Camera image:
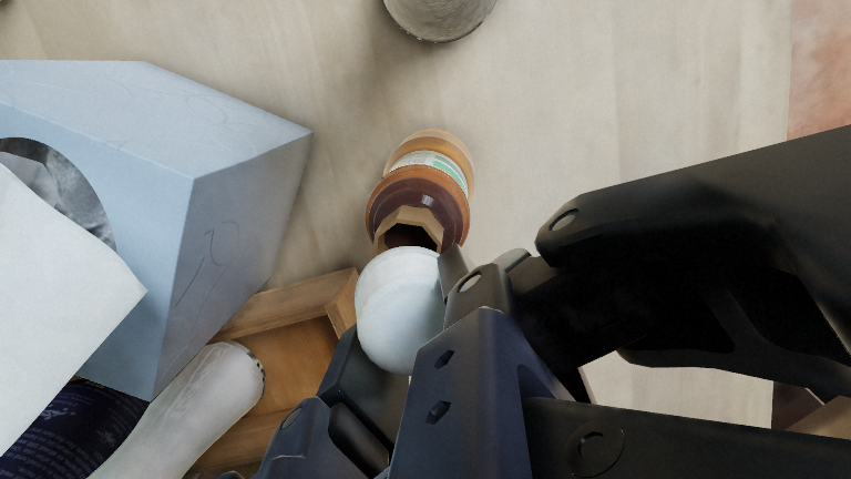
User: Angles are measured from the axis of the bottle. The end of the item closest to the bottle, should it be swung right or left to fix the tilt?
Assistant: It should be swung right.
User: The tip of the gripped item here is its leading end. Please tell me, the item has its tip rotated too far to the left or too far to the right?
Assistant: Too far to the left.
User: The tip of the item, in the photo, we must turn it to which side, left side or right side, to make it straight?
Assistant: right
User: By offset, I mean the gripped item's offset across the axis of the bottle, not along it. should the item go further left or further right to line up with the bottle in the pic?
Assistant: further left
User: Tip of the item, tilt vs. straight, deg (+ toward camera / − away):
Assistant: -4°
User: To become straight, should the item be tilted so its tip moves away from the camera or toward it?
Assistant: It should be tilted so its tip moves toward the camera.
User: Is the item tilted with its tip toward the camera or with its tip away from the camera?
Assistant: It's tilted 4° with its tip away from the camera.
